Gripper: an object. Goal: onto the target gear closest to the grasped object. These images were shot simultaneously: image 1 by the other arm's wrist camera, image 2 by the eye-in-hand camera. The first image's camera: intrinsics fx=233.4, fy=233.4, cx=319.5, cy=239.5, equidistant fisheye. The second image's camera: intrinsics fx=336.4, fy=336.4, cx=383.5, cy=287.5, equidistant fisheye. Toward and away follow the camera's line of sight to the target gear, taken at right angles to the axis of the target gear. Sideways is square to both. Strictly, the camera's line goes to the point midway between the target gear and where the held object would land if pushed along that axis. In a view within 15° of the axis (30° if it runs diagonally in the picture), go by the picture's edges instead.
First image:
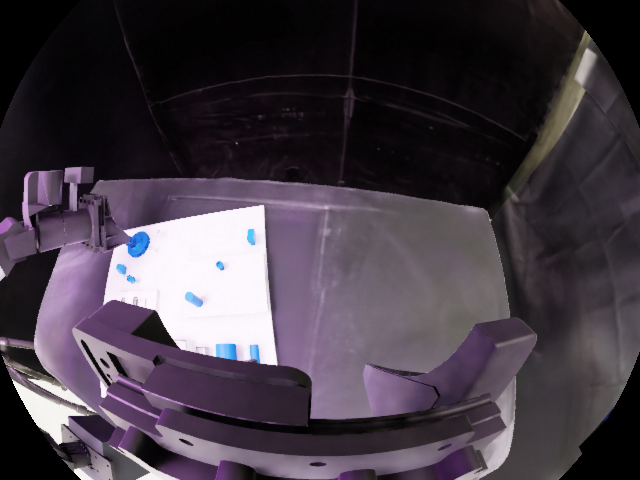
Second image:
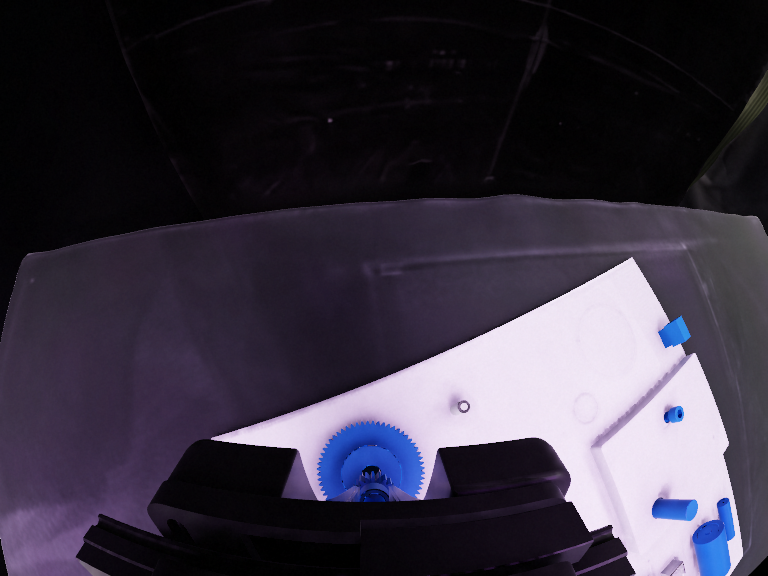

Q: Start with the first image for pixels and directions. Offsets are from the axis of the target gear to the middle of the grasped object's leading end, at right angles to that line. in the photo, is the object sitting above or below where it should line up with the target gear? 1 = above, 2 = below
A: 2
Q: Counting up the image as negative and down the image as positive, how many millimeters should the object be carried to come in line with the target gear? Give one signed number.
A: -7.6 mm
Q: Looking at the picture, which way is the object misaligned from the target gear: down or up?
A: Down
